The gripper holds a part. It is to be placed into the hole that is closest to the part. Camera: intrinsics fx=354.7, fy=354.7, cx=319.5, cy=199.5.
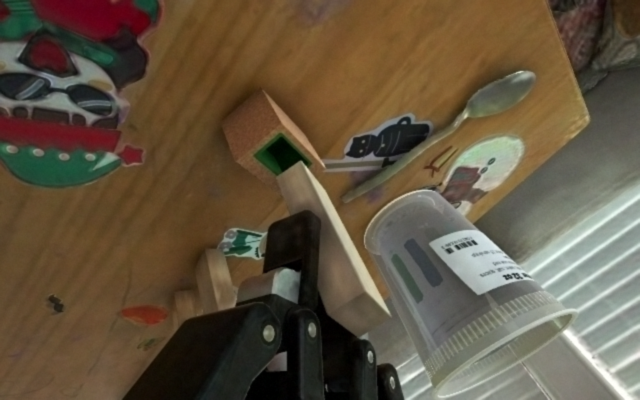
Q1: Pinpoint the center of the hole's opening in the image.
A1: x=284, y=160

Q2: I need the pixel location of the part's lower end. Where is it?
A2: x=301, y=183

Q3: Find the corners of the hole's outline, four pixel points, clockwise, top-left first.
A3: x=257, y=156, x=281, y=136, x=309, y=163, x=286, y=181

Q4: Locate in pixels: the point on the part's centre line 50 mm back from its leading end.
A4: x=336, y=260

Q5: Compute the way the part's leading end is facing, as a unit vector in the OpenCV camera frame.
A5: [-0.30, -0.62, 0.73]

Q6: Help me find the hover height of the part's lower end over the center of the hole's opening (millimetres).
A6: 21.0 mm

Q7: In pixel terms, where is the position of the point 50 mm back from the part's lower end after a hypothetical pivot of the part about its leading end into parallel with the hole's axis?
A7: x=344, y=264

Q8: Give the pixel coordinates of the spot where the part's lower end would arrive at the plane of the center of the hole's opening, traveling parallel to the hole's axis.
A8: x=287, y=158

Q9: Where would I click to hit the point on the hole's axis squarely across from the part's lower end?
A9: x=297, y=185

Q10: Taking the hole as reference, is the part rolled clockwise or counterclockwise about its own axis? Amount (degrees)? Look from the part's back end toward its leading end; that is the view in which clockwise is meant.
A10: Clockwise, 5°

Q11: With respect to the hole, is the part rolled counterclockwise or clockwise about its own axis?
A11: Clockwise

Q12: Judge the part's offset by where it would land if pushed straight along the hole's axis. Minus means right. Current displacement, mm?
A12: -1.9 mm

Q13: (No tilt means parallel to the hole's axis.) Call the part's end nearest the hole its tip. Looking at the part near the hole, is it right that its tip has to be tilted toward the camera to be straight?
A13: Yes

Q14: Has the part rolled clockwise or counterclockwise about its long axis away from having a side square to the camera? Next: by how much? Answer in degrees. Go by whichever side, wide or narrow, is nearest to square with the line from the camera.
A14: Counterclockwise, 12°

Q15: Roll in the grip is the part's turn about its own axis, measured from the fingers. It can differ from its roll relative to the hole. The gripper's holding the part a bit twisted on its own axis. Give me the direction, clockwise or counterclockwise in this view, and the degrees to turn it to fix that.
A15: Counterclockwise, 6°

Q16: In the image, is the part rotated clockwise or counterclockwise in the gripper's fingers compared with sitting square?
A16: clockwise

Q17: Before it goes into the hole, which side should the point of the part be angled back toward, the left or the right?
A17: It should be angled back toward the left.
